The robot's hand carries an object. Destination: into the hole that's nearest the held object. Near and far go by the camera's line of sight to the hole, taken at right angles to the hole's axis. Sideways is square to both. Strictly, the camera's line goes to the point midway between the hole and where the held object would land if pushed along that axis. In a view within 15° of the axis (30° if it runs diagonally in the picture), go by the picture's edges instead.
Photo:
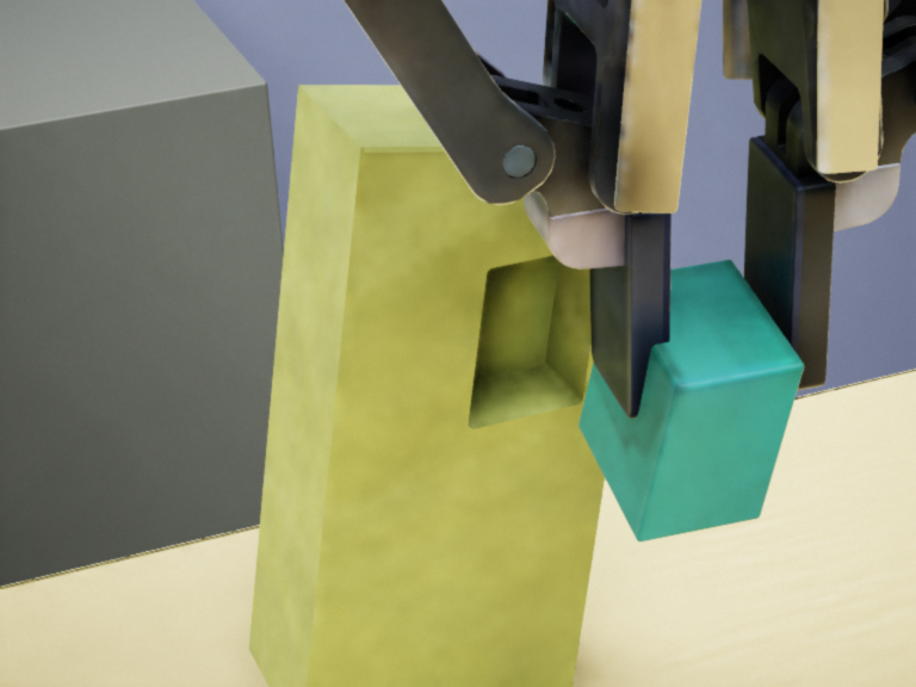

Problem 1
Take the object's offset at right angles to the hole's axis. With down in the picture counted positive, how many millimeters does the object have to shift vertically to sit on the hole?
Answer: 14 mm
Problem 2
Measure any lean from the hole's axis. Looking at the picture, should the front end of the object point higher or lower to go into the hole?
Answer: lower
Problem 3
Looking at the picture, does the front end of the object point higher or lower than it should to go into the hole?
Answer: higher
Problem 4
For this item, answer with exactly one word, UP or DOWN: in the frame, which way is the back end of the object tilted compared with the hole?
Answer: DOWN
